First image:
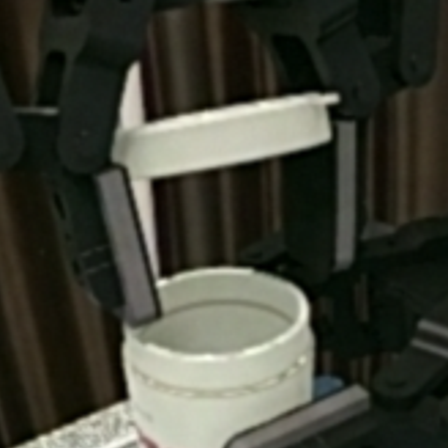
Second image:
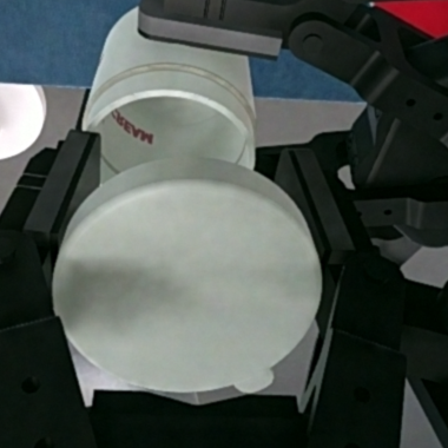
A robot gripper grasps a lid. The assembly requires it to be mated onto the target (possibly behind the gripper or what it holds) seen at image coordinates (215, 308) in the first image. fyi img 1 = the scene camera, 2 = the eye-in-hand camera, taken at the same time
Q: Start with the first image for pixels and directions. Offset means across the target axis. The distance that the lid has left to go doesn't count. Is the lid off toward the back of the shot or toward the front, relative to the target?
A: Toward the back

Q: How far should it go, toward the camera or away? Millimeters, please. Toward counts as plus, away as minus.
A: +5.7 mm

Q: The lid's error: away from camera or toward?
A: Away from the camera.

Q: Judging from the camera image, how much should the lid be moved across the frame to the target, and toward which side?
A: 3.8 mm toward the left

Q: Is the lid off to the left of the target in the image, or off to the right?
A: It's off to the right.

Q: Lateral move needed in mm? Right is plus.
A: -3.8 mm

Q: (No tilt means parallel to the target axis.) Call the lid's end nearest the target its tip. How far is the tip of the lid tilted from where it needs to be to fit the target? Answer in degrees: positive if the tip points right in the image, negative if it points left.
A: +6°

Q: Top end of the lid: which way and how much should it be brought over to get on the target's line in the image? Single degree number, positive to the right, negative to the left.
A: 6°

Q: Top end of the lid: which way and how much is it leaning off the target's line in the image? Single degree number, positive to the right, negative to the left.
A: -6°

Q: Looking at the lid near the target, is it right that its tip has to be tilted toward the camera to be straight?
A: No

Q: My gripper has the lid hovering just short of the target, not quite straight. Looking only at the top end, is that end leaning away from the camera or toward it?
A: Away from the camera.
